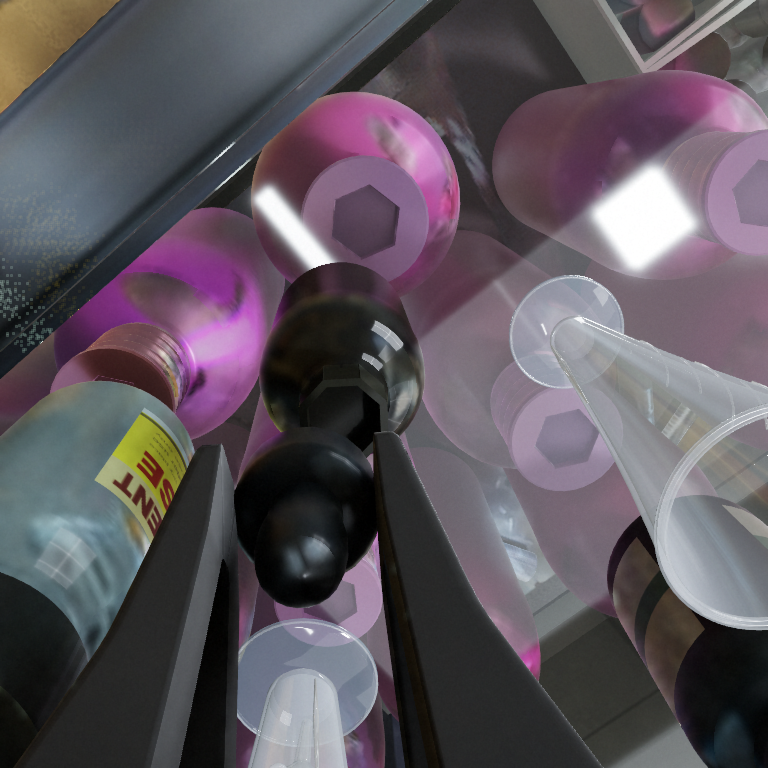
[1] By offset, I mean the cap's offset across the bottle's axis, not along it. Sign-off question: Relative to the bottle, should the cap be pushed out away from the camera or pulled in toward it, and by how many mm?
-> In toward the camera, 5.6 mm
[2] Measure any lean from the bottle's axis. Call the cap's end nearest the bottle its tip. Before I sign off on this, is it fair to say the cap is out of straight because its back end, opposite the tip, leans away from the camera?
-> No
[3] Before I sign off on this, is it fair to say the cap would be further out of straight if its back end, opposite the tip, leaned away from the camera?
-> No
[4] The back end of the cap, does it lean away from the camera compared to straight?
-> No
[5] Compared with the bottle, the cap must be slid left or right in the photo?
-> Right
